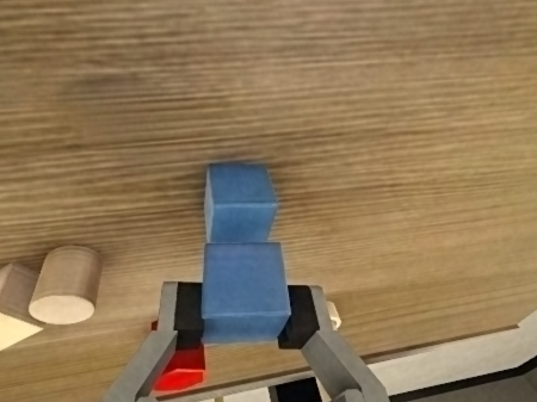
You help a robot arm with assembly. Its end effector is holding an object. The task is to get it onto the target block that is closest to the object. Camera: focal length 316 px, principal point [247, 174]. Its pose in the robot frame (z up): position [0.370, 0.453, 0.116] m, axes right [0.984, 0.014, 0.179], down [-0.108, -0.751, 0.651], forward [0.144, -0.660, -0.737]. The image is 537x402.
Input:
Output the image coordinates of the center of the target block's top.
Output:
[242, 228]
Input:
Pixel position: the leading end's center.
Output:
[240, 259]
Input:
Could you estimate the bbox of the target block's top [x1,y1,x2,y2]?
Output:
[208, 204, 280, 250]
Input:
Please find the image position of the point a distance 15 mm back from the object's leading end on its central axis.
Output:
[242, 295]
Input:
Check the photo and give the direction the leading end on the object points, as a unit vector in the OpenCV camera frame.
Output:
[-0.06, -0.72, 0.69]
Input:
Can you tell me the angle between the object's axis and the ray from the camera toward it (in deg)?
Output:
61
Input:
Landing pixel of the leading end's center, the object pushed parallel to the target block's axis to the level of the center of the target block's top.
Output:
[234, 230]
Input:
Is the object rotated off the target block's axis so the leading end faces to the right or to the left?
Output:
right
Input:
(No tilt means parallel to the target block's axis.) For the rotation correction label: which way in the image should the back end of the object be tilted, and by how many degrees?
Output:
Right, 7°
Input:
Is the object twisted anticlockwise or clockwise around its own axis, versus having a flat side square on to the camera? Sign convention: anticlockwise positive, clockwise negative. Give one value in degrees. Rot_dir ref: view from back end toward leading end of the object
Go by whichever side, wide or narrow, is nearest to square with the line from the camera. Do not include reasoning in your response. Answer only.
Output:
-6
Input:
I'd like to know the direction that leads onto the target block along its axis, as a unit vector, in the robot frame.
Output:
[0.00, 0.00, -1.00]
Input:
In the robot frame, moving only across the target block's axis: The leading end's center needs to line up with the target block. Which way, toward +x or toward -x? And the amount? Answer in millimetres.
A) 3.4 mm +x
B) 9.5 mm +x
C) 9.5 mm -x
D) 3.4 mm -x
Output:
A
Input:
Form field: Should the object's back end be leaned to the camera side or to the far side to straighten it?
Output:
The back end should be leaned 4° to the camera side.
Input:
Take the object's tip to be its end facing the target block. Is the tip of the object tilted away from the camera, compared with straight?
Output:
No
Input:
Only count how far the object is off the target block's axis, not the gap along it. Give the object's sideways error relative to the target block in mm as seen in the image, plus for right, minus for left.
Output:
-3.4 mm
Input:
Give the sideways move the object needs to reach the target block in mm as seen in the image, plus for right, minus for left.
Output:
+3.4 mm
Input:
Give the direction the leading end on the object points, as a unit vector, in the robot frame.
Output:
[0.12, 0.08, -0.99]
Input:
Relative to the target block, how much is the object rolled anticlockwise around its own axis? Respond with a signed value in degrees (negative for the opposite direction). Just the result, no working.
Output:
4
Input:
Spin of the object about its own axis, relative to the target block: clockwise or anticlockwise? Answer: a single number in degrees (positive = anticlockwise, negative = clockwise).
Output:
4
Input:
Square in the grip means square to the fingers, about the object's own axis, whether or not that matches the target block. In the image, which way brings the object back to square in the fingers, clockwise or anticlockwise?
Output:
clockwise
